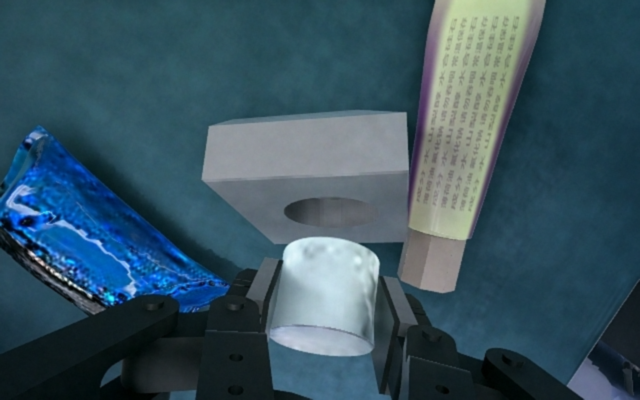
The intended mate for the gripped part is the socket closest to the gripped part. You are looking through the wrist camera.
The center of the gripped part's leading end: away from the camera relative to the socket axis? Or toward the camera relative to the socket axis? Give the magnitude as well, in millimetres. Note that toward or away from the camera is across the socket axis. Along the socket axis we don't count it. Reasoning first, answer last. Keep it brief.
Leading end at (331, 258), socket at (331, 214)
Gap along the axis ≈ 17.1 mm
Pushed straight in, it lands at (332, 213)
Its miss has a component of 0.3 px toward the camera
Scale that way ≈ 0.84 px/mm
Offset = 0.3 / 0.84 = 0.4 mm
So: Toward, 0.4 mm
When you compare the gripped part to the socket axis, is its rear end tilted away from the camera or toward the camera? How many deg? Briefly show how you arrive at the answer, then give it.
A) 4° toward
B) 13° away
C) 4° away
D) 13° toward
If it were straight, the gripped part would be seen about 78° from end-on
It's seen about 65° from end-on
Its rear end leans 78 - 65 = 13° toward the camera, so its leading end points away from the camera
So: D
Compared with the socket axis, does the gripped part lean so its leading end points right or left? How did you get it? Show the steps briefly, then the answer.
Leading end at (331, 258)
20 mm back along its center line: (324, 313)
If it were straight, that would be at (329, 316)
The difference has a component of 5.5 px left
At about 2.95 px/mm, that's 5.5 / 2.95 = 1.9 mm
Its rear end leans asin(1.9 / 20) = 5° that way, so its leading end points right
So: Right
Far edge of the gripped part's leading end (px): (329, 277)
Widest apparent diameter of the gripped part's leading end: 96 px
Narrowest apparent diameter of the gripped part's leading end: 41 px
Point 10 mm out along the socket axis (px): (331, 239)
